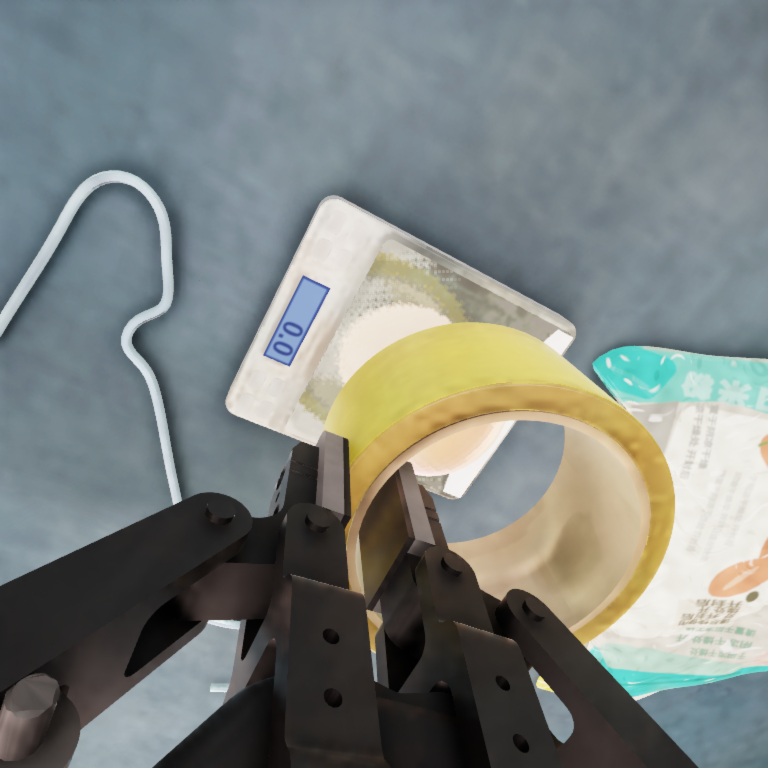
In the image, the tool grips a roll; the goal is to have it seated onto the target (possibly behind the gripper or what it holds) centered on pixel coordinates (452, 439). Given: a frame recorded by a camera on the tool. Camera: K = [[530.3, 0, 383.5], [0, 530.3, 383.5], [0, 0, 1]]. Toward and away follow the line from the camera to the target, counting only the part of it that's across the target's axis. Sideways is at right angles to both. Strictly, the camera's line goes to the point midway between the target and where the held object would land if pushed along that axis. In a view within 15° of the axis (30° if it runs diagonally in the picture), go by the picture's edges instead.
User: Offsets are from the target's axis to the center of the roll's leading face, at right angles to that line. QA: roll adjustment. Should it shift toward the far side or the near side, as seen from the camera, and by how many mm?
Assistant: Near side, 6.4 mm
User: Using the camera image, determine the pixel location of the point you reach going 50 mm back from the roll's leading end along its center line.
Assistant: (498, 544)
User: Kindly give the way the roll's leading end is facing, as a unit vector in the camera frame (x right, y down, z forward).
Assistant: [-0.10, -0.39, 0.92]
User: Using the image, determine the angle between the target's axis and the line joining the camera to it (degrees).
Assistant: 32.5°
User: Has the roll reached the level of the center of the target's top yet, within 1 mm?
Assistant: yes
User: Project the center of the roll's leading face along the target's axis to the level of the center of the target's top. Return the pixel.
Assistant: (457, 453)
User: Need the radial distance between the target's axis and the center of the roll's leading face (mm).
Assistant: 6.4 mm
